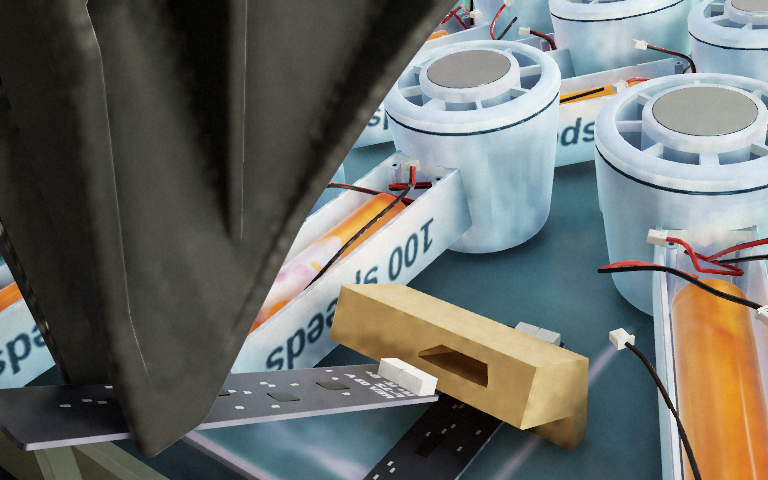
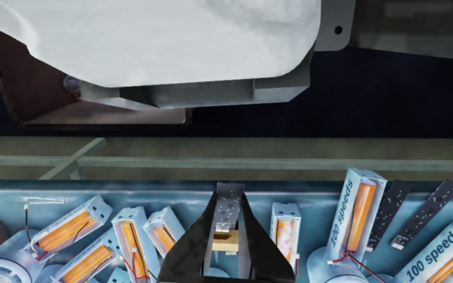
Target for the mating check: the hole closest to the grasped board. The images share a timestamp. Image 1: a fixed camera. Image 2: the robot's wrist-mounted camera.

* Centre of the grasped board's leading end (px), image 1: [409, 374]
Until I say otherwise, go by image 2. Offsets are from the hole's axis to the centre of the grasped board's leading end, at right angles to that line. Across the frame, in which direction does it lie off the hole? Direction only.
right
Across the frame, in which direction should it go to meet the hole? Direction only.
left
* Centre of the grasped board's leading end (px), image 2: [224, 229]
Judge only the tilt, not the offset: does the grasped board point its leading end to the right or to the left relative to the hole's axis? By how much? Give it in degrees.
4° left
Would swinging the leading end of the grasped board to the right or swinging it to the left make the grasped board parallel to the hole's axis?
Right
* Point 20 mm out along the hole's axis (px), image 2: [221, 230]
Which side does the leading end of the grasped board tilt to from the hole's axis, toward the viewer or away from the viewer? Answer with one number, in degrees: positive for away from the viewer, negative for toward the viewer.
1
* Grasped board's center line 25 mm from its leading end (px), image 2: [225, 220]
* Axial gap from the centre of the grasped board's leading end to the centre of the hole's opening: 13 mm
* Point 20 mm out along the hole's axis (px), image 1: [402, 369]
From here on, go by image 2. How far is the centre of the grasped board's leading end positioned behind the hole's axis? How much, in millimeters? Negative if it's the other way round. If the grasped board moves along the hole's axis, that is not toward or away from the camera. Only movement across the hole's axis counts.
2
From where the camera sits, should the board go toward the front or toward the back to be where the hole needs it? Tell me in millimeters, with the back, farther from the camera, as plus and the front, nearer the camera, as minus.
-2 mm
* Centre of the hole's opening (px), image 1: [453, 361]
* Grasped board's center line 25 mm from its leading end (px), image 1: [330, 380]
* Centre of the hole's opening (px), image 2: [222, 236]
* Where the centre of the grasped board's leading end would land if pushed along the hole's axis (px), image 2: [224, 234]
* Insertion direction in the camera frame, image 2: [0.02, 0.63, 0.78]
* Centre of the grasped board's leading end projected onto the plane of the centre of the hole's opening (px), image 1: [442, 369]
